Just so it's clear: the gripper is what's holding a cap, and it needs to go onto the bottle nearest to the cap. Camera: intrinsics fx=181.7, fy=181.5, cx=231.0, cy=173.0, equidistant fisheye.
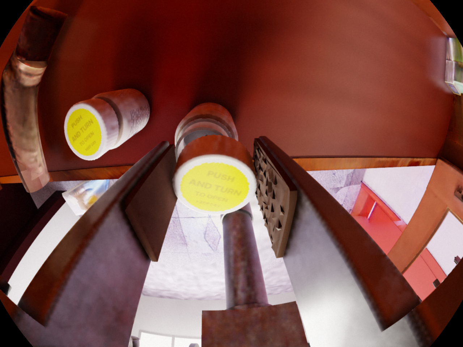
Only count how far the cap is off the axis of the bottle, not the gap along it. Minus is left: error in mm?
7 mm

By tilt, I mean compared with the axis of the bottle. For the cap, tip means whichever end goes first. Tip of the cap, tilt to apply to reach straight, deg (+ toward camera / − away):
-11°

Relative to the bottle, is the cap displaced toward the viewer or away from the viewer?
Away from the viewer

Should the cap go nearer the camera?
Yes
